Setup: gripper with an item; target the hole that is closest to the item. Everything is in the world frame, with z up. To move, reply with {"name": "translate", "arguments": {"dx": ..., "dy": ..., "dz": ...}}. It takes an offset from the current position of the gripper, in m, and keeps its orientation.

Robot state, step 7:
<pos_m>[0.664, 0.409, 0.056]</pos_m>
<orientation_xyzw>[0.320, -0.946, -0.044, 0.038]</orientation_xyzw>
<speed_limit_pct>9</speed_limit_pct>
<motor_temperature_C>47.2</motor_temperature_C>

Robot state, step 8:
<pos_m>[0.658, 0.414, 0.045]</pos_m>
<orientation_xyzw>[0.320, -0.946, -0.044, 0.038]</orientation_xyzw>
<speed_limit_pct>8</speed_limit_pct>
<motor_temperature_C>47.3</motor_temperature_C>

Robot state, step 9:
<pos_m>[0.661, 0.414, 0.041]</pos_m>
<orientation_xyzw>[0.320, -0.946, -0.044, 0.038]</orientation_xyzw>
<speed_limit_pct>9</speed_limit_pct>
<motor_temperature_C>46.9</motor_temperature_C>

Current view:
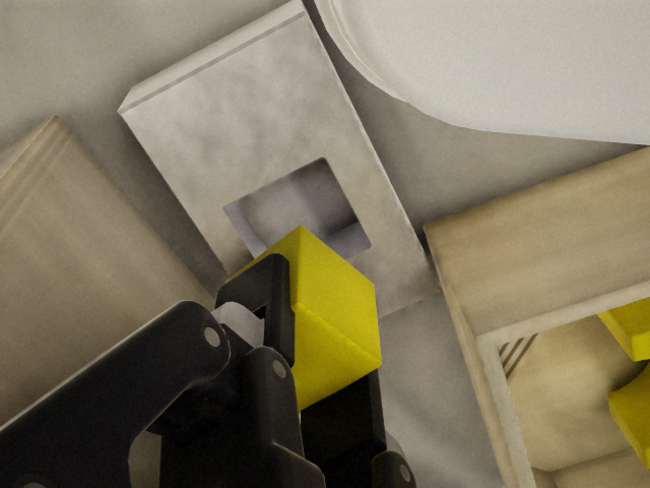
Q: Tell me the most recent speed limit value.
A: 9%
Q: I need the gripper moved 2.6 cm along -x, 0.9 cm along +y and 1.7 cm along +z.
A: {"name": "translate", "arguments": {"dx": -0.026, "dy": 0.009, "dz": 0.017}}
